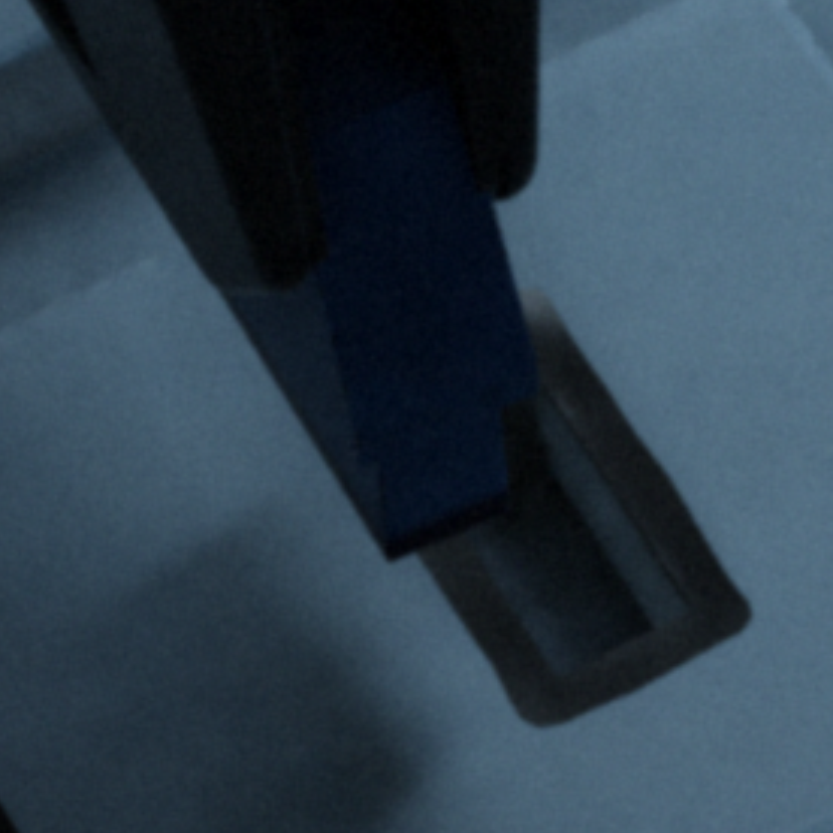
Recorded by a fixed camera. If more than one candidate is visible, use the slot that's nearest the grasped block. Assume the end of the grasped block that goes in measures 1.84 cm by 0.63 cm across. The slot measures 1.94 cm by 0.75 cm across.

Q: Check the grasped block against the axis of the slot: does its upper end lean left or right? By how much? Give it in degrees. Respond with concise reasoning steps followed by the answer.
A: Bottom at (362, 399)
20 mm back along its center line: (334, 132)
If it were straight, that would be at (282, 133)
The difference has a component of 50.1 px right
At about 22.1 px/mm, that's 50.1 / 22.1 = 2.3 mm
Its upper end leans asin(2.3 / 20) = 7° that way, so its bottom points left
Final answer: Right, 7 deg

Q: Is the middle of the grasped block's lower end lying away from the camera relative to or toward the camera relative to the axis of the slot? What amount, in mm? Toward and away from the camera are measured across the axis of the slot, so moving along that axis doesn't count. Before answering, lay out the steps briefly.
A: Bottom at (362, 399), slot at (536, 508)
Gap along the axis ≈ 12.6 mm
Pushed straight in, it lands at (410, 557)
Its miss has a component of 12.0 px toward the camera
Scale that way ≈ 16.35 px/mm
Offset = 12.0 / 16.35 = 0.7 mm
Final answer: Toward, 0.7 mm

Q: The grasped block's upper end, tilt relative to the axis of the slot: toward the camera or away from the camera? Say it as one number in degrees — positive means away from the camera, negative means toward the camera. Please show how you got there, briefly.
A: If it were straight, the grasped block would be seen about 39° from end-on
It's seen about 38° from end-on
Its upper end leans 39 - 38 = 1° toward the camera, so its bottom points away from the camera
Final answer: -1

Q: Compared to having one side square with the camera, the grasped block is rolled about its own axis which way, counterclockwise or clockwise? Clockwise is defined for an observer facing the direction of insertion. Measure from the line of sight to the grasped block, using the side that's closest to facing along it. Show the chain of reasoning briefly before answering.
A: Across its bottom, its midline runs from (302, 425) to (422, 373)
Square to the camera, that would run from (295, 406) to (429, 392)
So it's rolled about 21° counterclockwise
Final answer: Counterclockwise
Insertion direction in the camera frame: [0.12, 0.60, 0.79]
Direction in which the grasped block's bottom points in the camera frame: [0.00, 0.60, 0.80]
